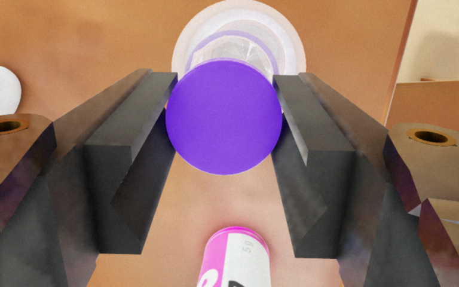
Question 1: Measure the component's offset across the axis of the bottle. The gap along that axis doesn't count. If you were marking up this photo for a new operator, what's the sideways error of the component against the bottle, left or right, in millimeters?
Left, 1.3 mm

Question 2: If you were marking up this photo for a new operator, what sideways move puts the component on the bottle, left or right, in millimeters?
Right, 1.3 mm

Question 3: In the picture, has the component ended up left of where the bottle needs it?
Yes

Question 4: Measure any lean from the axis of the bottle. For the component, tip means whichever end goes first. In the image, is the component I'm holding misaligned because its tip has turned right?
No

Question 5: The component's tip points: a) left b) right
a

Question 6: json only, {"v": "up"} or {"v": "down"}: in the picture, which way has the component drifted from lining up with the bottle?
{"v": "down"}
